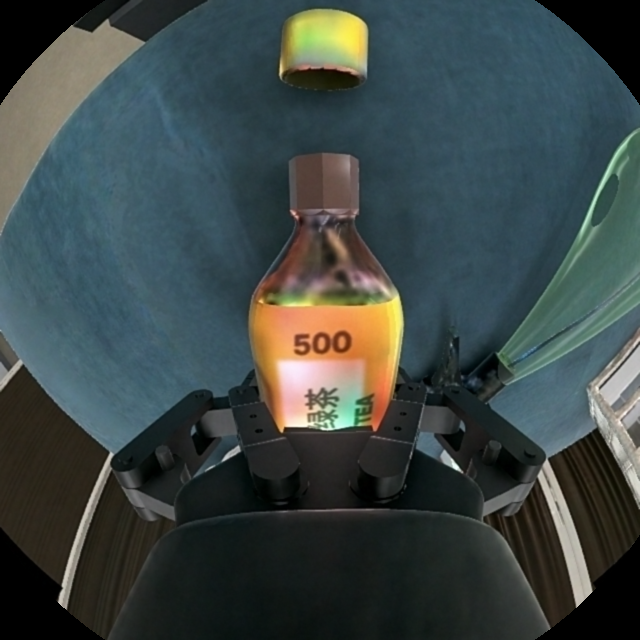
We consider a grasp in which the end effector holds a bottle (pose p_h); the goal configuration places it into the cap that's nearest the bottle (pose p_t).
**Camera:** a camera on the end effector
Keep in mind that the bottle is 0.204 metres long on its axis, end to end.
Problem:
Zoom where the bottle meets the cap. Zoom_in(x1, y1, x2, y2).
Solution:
zoom_in(170, 0, 550, 380)
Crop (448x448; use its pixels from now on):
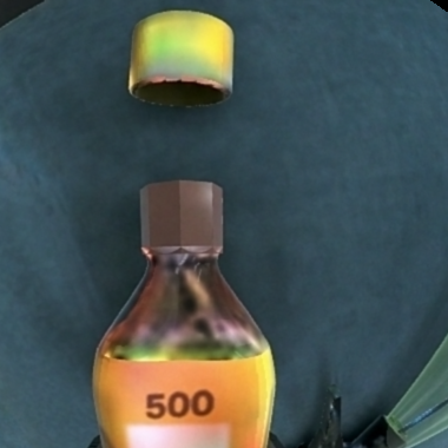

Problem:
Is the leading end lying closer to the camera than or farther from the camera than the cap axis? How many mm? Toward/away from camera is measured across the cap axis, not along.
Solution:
farther, 1.9 mm

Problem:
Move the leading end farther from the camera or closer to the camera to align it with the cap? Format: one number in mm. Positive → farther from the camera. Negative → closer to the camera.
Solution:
-1.9

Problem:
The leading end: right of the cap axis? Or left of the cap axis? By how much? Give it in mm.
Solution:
right, 1.6 mm

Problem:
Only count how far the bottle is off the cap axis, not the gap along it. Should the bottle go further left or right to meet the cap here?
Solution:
left

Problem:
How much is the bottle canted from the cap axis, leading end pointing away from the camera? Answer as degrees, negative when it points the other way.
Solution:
9.0

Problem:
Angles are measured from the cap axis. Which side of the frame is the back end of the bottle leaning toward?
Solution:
Right
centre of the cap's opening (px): (180, 94)
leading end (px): (180, 188)
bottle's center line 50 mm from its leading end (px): (183, 327)
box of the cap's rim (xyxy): [135, 80, 225, 105]
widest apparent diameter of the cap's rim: 90 px
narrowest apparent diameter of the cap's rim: 25 px
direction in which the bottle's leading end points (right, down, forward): [-0.02, -0.91, -0.41]
